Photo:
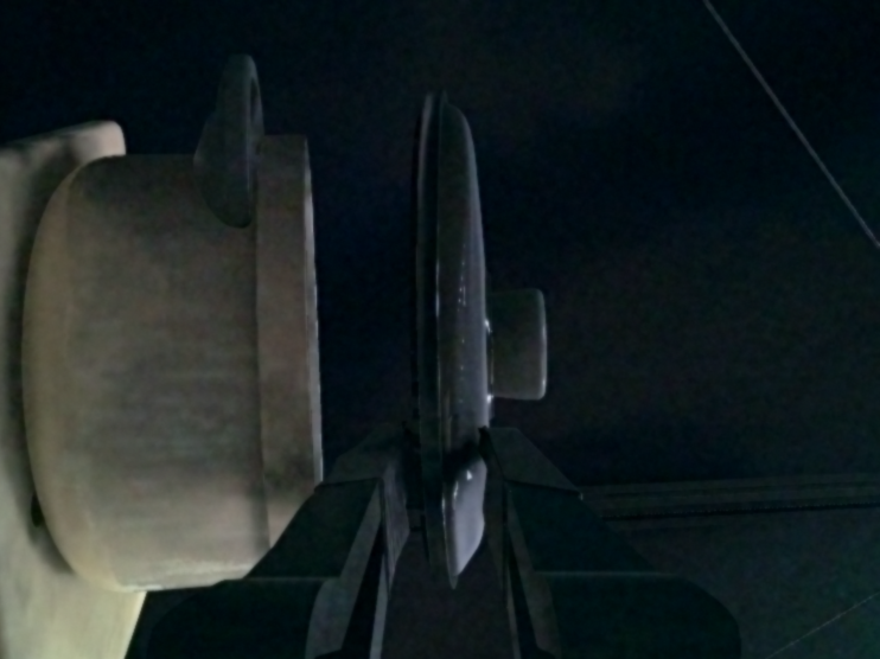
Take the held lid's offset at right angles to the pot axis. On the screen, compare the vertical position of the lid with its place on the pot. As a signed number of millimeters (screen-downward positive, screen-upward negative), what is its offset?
-5 mm

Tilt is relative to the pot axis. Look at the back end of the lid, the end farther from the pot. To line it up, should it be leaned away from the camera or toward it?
Away

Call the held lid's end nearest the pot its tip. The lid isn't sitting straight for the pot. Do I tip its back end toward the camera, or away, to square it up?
Away

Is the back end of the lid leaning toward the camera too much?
Yes
